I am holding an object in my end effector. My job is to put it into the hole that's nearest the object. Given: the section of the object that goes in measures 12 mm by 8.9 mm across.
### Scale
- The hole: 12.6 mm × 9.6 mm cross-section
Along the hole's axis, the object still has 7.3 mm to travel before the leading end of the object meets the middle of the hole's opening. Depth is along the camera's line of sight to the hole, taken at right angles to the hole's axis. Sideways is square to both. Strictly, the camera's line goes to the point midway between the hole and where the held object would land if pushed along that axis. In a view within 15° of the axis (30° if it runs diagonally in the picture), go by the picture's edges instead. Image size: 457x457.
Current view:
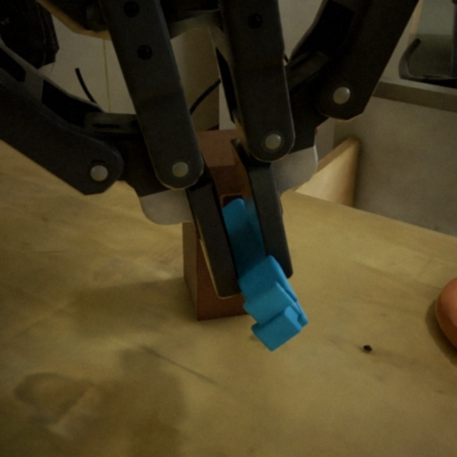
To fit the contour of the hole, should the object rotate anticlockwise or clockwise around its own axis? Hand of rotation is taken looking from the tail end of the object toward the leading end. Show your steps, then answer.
Across its leading end, its midline runs from x=217, y=225 to x=246, y=204
Matched to the hole, that would run from x=214, y=216 to x=249, y=213
So it's rolled about 36° anticlockwise
So: clockwise
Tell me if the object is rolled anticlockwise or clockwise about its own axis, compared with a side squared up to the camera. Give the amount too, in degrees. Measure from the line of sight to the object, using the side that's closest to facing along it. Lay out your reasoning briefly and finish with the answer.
Across its leading end, its midline runs from x=217, y=225 to x=246, y=204
Square to the camera, that would run from x=216, y=222 to x=248, y=207
So it's rolled about 13° anticlockwise
So: 13 degrees anticlockwise
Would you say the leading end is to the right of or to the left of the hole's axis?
left
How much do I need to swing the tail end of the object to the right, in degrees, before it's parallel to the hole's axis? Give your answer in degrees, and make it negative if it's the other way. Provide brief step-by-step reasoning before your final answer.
Leading end at x=232, y=215
50 mm back along its center line: x=276, y=306
If it were straight, that would be at x=277, y=306
The difference has a component of 1.4 px to the left
At about 3.89 px/mm, that's 1.4 / 3.89 = 0.4 mm
Its tail end leans asin(0.4 / 50) = 0° that way
So: 0
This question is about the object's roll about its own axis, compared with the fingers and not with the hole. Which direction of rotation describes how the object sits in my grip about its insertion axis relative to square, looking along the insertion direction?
Counterclockwise
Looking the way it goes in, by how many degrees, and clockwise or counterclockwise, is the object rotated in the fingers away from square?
It's rotated 23° counterclockwise away from square.
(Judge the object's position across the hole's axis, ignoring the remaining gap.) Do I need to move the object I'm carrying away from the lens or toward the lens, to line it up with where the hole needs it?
I need to move it away from the lens.
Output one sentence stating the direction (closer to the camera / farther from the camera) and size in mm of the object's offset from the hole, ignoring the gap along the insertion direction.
The object is 3.6 mm closer to the camera.
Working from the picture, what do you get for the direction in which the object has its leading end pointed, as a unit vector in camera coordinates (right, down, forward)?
[-0.22, -0.49, 0.85]
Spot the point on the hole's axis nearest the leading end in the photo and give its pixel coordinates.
x=246, y=217
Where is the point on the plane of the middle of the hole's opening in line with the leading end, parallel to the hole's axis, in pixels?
x=226, y=204
